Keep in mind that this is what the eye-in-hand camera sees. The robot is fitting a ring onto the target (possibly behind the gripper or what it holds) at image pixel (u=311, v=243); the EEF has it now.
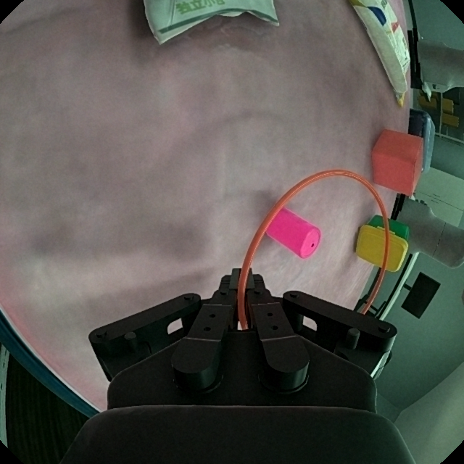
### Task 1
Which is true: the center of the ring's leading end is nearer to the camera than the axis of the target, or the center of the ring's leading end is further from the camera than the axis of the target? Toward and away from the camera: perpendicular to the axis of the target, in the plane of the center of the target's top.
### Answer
Nearer
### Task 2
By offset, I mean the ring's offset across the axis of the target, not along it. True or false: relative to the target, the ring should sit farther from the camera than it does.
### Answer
True
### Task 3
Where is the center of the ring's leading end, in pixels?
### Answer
(332, 276)
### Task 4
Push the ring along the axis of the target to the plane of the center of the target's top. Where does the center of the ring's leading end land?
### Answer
(300, 255)
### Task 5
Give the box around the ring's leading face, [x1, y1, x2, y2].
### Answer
[236, 169, 386, 359]
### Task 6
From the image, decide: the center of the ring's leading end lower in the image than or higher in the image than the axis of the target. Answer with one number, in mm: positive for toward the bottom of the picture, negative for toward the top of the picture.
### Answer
12.0
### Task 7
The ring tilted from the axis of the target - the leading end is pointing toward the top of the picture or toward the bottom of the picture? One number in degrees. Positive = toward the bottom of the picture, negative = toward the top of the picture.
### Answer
5
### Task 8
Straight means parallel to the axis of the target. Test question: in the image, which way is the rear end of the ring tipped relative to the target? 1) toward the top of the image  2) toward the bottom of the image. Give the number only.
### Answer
1
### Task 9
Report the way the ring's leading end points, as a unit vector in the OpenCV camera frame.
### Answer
[-0.33, -0.20, 0.92]
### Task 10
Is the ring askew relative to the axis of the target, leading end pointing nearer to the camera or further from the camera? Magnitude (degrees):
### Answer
19° further
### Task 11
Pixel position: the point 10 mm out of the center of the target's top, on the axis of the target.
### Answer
(320, 249)
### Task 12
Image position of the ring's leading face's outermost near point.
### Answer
(252, 236)
